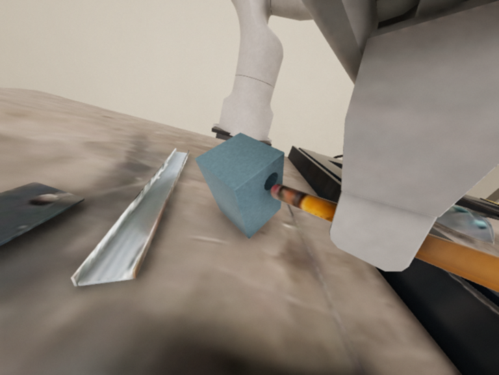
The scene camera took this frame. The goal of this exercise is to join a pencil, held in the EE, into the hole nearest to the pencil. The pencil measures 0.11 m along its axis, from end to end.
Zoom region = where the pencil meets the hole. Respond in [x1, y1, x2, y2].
[230, 150, 330, 250]
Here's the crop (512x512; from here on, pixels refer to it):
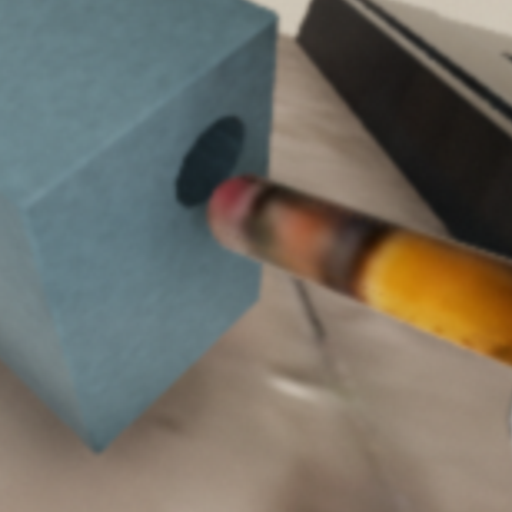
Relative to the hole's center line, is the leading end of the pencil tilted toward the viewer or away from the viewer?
Away
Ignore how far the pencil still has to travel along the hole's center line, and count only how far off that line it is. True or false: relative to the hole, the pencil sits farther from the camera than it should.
True
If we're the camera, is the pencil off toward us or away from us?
away from us
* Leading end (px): [223, 205]
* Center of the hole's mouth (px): [211, 162]
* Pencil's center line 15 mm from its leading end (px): [352, 253]
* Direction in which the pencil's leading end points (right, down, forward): [-0.71, -0.29, 0.64]
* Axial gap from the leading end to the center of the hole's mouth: 3.1 mm
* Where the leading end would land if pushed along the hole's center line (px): [201, 190]
